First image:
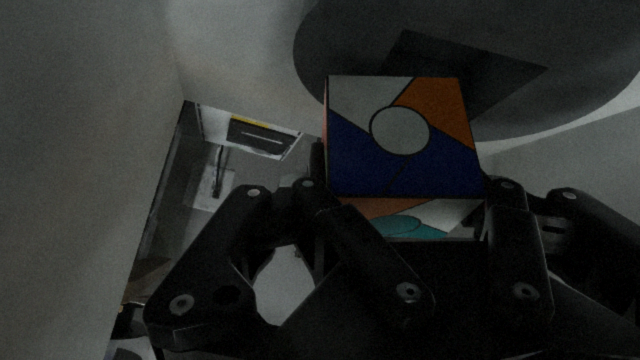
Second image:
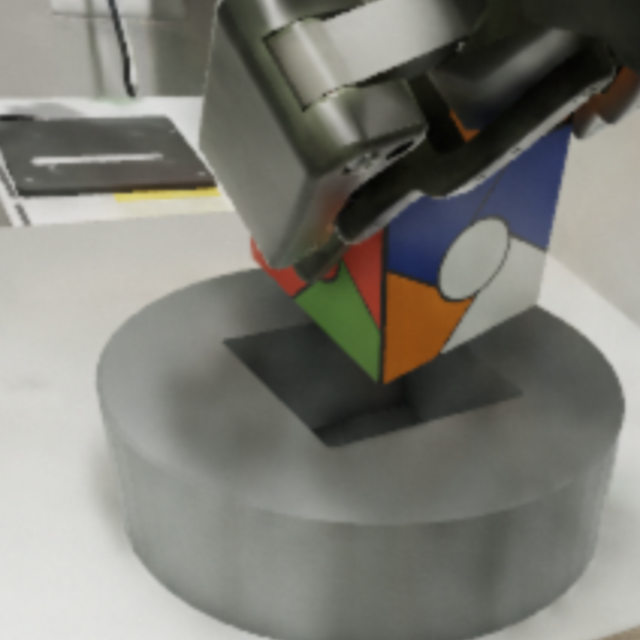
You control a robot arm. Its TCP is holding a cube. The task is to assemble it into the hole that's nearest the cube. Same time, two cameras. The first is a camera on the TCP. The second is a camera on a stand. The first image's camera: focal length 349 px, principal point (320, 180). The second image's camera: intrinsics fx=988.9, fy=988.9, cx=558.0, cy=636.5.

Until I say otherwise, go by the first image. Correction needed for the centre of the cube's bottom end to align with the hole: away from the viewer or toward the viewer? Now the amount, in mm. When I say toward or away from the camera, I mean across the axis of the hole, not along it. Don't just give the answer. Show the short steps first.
The first image: leading end at (380, 116), hole at (440, 85)
The second image: leading end at (397, 281), hole at (373, 367)
Let g be the gap along the axis, d the offset away from the first image's camera, and s the offset to the right in the first image
s ≈ -25.7 mm
In the first image it looks 15.8 mm out along the axis: 0.86 g + 0.51 d + 0.04 s = 15.8
In the second image it looks 6.6 mm across the axis (right is positive): -0.76 d - 0.65 s = 6.6
Solving: g = 11.7 mm, d = 13.3 mm
Final answer: toward, 13.3 mm
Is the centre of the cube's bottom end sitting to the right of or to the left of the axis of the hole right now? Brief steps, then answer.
Leading end at (380, 116), hole at (440, 85)
Gap along the axis ≈ 11.8 mm
Pushed straight in, it lands at (383, 95)
Its miss has a component of 55.0 px to the left
Scale that way ≈ 2.14 px/mm
Offset = 55.0 / 2.14 = 25.7 mm
Final answer: left
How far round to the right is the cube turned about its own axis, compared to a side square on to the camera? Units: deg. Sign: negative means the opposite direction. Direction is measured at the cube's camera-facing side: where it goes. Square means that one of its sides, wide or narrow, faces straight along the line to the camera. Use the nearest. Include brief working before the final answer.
Across its leading end, its midline runs from (322, 115) to (437, 117)
Square to the camera, that would run from (324, 124) to (440, 108)
So it's rolled about 14° to the right
Final answer: 14
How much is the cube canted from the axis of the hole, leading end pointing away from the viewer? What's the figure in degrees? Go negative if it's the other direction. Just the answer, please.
12
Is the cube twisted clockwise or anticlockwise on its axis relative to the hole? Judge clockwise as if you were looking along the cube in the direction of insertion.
anticlockwise
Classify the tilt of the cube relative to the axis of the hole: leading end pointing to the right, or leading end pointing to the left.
left
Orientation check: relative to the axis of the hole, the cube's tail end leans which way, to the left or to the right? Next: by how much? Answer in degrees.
right, 13°
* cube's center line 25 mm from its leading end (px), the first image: (384, 159)
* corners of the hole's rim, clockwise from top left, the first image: (403, 28), (550, 68), (466, 124), (361, 98)
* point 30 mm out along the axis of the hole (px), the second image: (374, 257)
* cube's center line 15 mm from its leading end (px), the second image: (399, 237)
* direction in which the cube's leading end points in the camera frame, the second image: [-0.17, 0.49, 0.86]
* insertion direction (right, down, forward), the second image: [-0.13, 0.73, 0.67]
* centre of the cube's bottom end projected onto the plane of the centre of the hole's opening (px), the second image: (396, 321)
